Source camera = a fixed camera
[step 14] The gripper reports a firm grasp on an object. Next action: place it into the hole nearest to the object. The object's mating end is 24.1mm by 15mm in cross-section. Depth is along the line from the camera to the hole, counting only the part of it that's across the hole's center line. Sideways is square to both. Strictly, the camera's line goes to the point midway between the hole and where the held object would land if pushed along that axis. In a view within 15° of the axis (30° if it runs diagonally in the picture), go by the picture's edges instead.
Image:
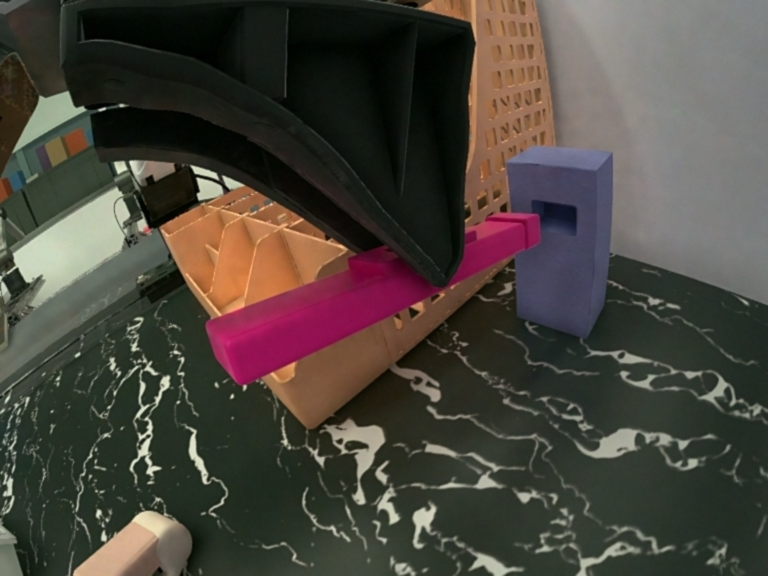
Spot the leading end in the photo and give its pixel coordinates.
[520, 227]

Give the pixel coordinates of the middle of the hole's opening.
[553, 217]

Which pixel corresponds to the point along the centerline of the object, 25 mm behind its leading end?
[495, 237]

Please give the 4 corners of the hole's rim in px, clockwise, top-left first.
[530, 199], [576, 206], [576, 237], [532, 228]

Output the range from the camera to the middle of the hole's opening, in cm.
20.9 cm

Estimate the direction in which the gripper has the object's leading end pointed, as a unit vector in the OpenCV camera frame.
[0.74, -0.31, 0.59]

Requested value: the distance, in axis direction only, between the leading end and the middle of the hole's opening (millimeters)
22.0

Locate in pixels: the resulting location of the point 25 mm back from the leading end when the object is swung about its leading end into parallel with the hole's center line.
[497, 248]

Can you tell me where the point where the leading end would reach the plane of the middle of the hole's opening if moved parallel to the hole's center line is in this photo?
[536, 211]

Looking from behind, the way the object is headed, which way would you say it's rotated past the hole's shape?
Counterclockwise.

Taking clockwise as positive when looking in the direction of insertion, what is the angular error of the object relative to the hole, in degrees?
-6°

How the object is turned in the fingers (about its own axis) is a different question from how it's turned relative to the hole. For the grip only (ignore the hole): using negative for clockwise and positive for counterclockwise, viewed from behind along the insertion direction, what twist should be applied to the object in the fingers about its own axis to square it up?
4°

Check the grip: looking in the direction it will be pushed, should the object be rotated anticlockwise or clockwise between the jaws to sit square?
It should be rotated anticlockwise between the jaws.

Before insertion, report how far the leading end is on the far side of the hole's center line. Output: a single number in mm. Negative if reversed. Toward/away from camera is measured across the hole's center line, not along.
+5.4

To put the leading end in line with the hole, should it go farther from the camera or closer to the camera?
Closer

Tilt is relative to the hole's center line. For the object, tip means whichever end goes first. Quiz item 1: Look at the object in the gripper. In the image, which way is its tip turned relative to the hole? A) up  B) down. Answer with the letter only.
B

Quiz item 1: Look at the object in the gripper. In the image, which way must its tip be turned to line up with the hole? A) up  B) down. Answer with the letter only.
A

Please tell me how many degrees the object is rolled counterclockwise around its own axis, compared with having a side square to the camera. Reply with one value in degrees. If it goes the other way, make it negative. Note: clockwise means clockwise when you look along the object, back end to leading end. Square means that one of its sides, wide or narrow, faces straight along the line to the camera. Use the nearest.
-22

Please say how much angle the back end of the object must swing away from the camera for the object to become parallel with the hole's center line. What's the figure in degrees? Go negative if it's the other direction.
+9

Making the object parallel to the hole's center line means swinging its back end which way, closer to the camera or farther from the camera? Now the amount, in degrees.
9 degrees farther
